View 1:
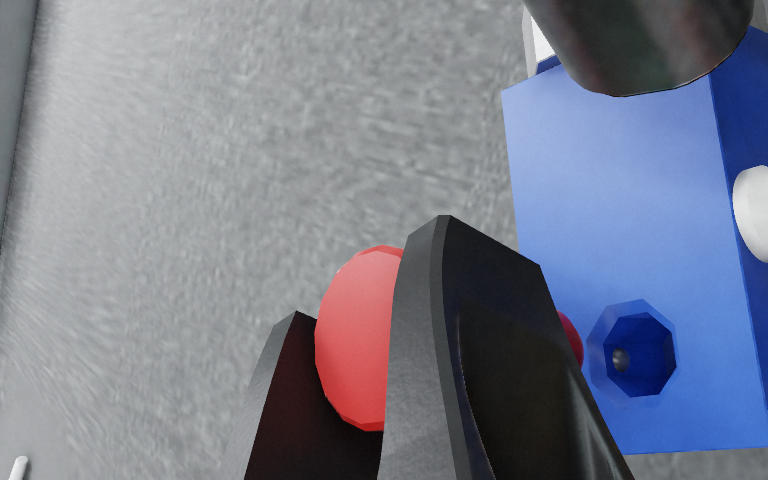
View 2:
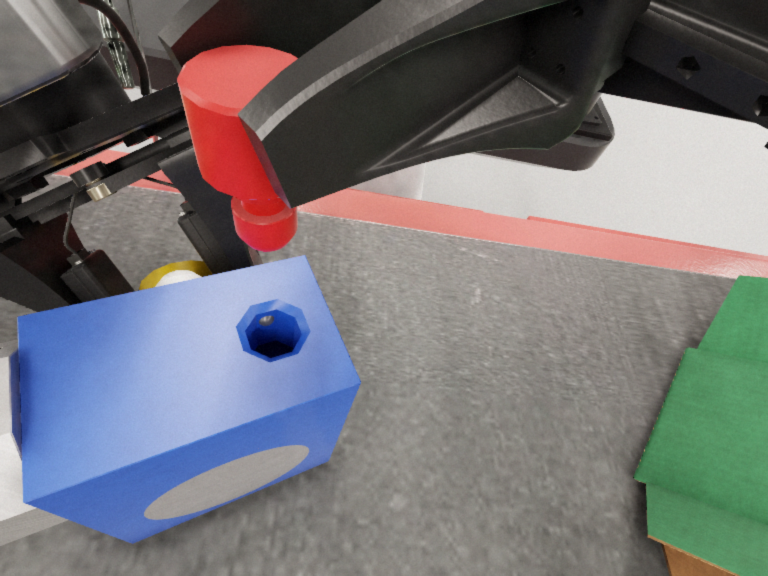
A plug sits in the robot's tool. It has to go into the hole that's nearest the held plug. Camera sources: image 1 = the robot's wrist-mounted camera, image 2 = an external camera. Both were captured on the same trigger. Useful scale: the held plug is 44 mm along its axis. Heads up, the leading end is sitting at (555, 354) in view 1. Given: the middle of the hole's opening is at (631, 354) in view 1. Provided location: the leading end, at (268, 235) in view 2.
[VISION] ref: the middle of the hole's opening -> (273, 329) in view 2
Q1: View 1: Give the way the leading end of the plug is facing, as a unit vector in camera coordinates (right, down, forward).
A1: [0.73, 0.14, 0.67]

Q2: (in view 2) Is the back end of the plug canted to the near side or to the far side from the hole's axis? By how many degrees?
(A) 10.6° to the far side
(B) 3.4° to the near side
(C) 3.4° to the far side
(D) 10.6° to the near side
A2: C

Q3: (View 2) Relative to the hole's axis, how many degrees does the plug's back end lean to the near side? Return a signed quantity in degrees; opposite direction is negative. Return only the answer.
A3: -3.4

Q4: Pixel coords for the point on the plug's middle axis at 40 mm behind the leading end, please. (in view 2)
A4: (252, 94)

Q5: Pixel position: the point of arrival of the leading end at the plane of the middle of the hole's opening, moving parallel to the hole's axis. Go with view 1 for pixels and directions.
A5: (672, 354)

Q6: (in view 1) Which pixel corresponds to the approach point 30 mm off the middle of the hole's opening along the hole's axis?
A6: (534, 354)

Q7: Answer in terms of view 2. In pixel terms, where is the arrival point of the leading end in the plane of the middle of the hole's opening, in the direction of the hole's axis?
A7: (268, 304)

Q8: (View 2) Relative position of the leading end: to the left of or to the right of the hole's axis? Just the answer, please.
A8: Left

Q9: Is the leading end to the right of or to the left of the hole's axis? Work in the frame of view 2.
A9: Left

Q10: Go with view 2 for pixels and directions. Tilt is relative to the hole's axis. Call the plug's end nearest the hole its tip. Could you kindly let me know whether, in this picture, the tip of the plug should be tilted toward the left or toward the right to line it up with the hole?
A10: The tip should be tilted toward the left.

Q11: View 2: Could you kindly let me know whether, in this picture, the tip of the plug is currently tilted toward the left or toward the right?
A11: The tip is tilted toward the right.

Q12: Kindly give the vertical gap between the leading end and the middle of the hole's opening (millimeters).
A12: 35.6 mm

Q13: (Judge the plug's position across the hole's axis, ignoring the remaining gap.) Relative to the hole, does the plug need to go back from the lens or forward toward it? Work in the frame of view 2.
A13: Forward toward the lens, 9.4 mm.

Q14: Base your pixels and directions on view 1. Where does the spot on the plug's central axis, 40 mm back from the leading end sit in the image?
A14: (389, 338)

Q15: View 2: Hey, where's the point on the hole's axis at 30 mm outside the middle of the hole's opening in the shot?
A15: (274, 275)
